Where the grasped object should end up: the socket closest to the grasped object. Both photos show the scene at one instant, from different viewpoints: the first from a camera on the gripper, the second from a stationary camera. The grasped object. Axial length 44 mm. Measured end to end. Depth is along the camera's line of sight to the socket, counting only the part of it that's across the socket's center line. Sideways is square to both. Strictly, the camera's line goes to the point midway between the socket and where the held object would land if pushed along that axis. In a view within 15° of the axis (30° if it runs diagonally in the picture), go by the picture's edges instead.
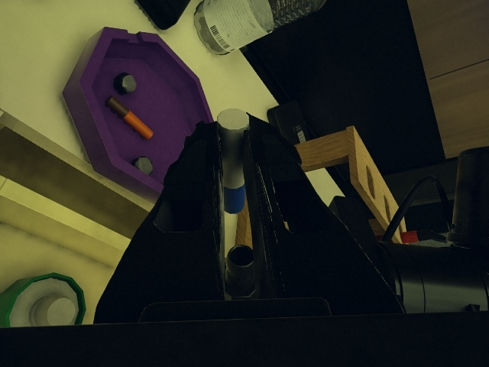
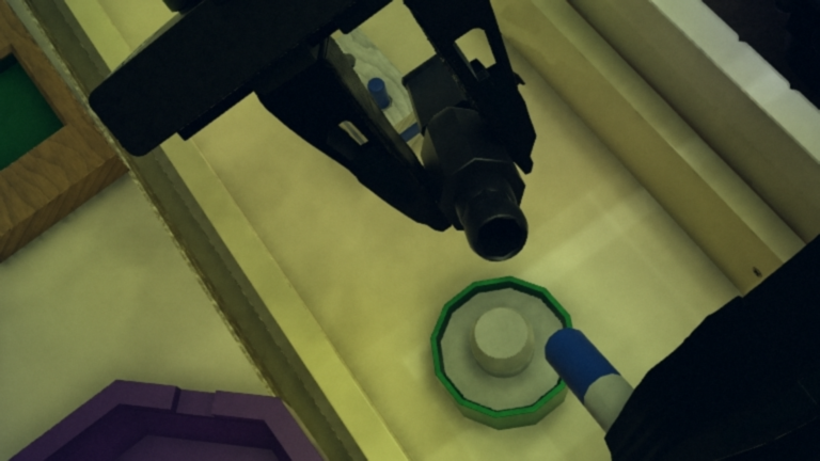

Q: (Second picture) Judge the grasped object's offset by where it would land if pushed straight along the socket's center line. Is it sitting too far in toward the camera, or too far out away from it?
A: Too far out away from it
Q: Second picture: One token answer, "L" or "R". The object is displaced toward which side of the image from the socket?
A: R
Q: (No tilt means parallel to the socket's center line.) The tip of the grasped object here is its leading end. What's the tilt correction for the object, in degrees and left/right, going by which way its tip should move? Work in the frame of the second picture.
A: 11° right
